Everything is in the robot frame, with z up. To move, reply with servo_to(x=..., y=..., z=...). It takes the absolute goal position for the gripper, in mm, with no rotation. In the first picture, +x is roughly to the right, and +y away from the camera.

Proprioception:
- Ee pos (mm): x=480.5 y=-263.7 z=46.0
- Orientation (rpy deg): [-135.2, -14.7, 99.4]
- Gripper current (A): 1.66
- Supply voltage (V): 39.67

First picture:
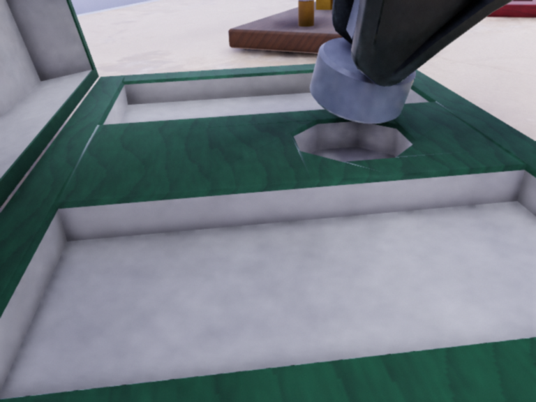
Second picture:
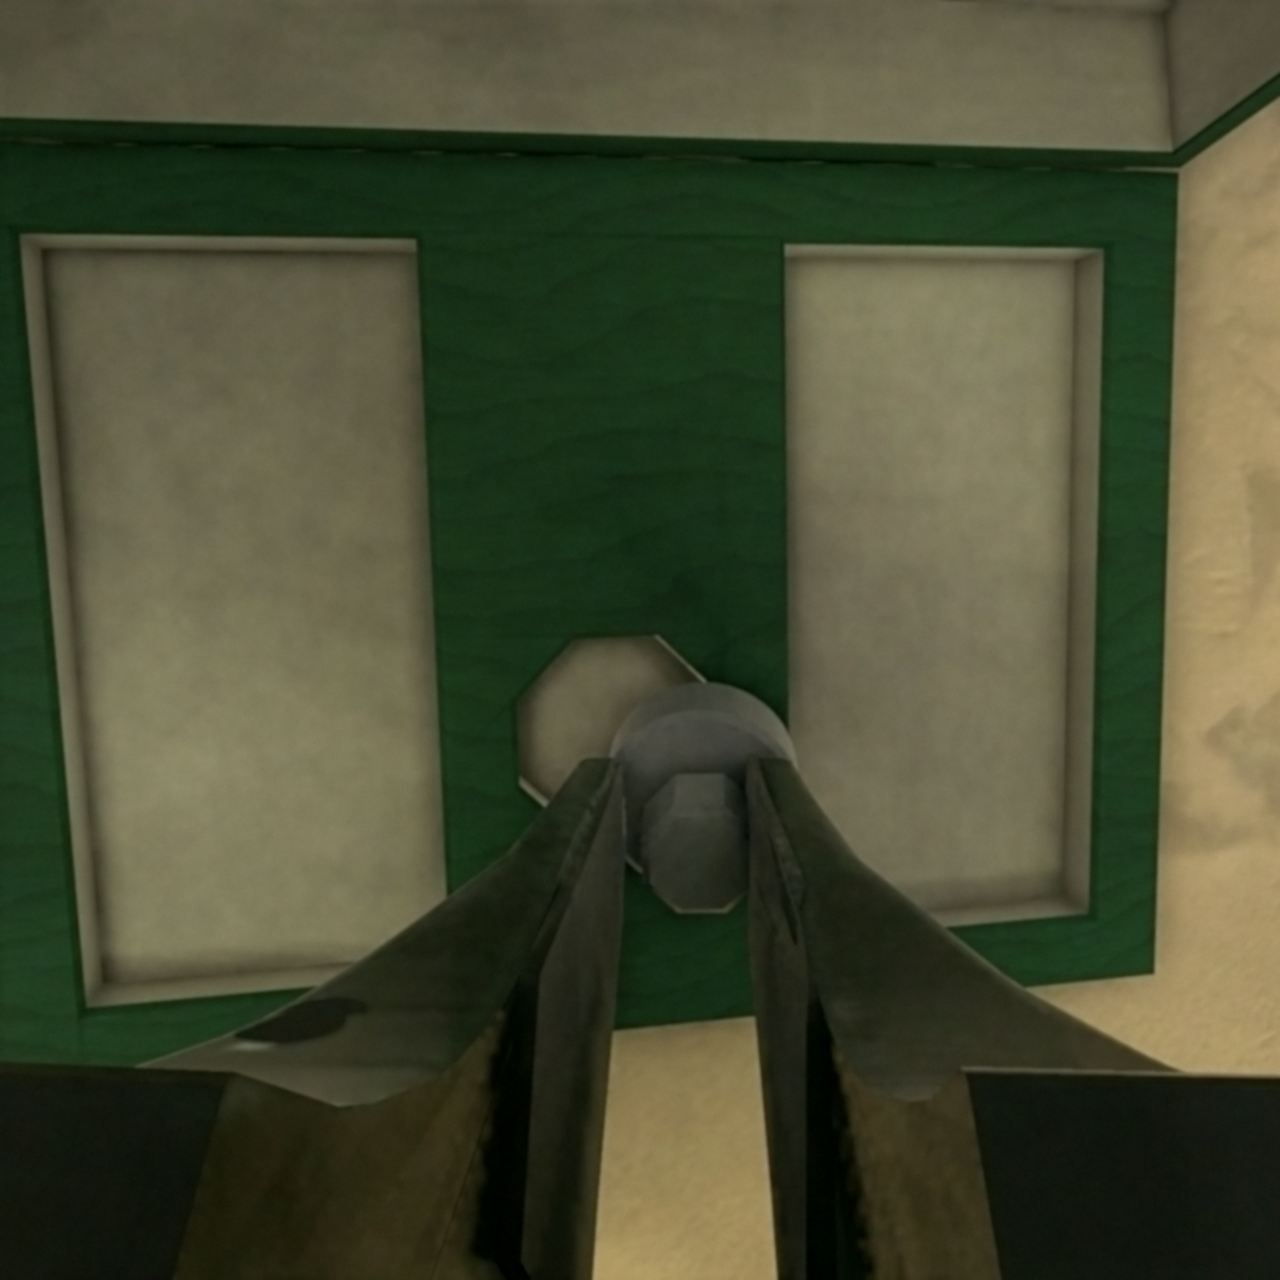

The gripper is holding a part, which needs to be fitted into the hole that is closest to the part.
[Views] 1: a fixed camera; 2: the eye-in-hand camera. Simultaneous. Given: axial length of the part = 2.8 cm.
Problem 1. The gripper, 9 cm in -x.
servo_to(x=390.5, y=-263.7, z=46.0)
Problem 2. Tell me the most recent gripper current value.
1.66 A
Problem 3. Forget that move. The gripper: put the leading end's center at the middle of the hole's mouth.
servo_to(x=478.8, y=-274.6, z=39.3)
